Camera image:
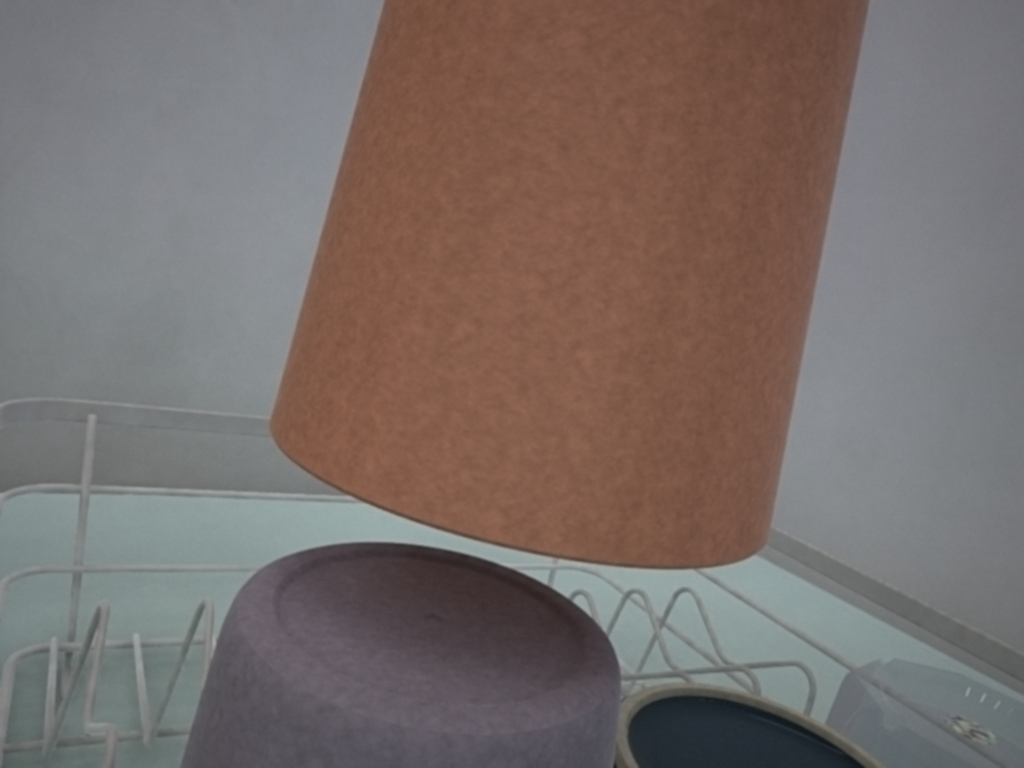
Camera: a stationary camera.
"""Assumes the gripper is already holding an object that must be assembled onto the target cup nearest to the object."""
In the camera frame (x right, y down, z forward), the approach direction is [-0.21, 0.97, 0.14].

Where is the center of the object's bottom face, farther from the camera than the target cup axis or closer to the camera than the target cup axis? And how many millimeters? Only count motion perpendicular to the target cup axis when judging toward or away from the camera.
farther, 21 mm
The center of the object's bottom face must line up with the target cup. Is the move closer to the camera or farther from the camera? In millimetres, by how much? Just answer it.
closer, 21 mm
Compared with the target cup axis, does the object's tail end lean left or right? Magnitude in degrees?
right, 0.4°
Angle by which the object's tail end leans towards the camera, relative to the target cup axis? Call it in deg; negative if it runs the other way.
0.7
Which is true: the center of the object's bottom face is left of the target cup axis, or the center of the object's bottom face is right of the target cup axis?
right
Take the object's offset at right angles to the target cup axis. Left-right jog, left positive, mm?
9 mm
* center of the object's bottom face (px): (520, 463)
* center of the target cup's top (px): (434, 612)
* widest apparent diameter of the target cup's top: 390 px
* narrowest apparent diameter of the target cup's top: 177 px
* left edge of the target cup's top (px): (248, 572)
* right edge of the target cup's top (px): (621, 653)
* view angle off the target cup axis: 64.8°
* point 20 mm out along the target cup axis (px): (460, 491)
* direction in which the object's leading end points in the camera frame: [-0.22, 0.96, 0.15]
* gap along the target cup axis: 21 mm
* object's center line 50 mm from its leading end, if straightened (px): (582, 183)
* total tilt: 0.8°
